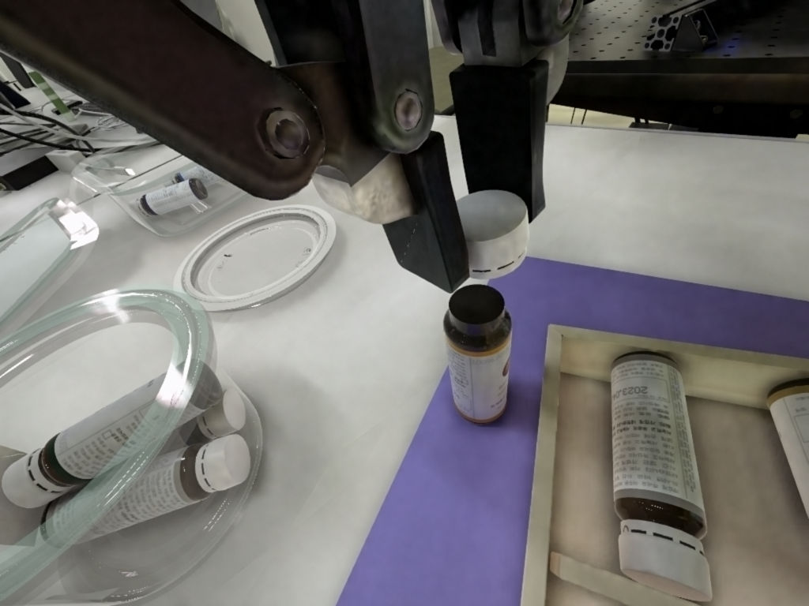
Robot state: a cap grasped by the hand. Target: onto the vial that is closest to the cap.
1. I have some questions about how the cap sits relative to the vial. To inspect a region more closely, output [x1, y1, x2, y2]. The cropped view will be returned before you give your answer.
[390, 180, 590, 380]
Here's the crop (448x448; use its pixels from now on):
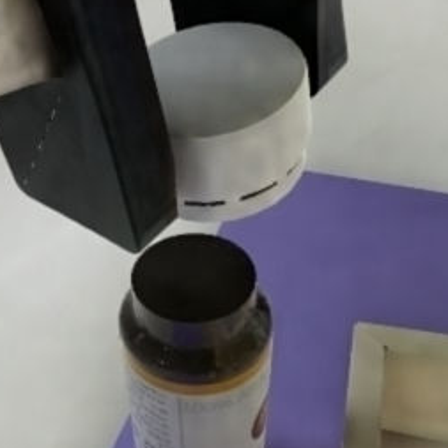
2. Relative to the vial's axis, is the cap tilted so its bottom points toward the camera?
no
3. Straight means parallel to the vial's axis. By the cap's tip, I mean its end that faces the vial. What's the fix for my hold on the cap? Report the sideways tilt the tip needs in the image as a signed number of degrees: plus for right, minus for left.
-5.0°
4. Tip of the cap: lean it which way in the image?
Left
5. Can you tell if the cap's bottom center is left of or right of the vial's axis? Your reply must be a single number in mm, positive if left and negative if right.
-3.8
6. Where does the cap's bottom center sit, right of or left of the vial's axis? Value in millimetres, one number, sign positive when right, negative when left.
3.8
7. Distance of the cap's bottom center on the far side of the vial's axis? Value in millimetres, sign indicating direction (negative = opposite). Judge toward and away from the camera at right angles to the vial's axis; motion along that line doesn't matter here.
-1.0
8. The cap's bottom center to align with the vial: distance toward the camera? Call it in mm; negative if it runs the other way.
-1.0
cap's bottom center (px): [218, 163]
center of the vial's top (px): [192, 275]
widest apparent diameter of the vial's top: 126 px
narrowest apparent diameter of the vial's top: 89 px
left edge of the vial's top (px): [130, 277]
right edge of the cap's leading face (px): [305, 152]
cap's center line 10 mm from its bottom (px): [209, 99]
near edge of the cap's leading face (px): [221, 223]
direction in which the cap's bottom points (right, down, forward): [0.28, 0.63, 0.73]
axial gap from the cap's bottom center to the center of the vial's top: 21.8 mm
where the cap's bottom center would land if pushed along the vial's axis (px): [219, 279]
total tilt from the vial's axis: 6.1°
